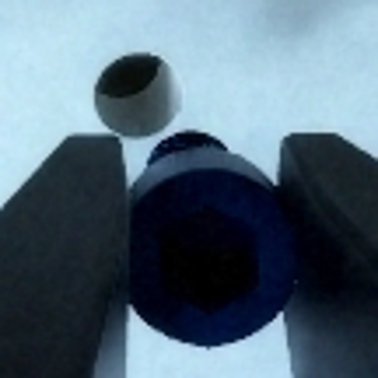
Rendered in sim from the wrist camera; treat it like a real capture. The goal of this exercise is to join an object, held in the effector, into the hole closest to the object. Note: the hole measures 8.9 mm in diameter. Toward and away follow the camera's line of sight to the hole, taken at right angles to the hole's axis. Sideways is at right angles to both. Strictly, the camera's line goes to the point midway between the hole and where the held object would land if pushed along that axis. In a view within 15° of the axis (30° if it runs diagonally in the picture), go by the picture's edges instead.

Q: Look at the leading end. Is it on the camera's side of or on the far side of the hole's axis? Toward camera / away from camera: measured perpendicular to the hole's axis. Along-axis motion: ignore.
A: far side
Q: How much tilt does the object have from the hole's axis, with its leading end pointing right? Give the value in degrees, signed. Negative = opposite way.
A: 3
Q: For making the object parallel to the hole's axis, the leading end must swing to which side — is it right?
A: no
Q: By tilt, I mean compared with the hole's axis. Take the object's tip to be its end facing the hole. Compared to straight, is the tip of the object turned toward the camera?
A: No
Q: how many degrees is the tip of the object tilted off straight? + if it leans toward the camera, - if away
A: -11°
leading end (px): [190, 175]
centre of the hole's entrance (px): [138, 96]
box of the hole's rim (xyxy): [95, 54, 181, 137]
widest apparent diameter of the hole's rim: 88 px
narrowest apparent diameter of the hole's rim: 82 px
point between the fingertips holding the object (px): [182, 198]
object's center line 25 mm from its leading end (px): [206, 247]
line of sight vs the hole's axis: 19°
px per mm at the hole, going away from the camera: 9.2
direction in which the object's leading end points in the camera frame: [0.01, -0.11, 0.99]
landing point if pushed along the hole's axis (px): [154, 105]
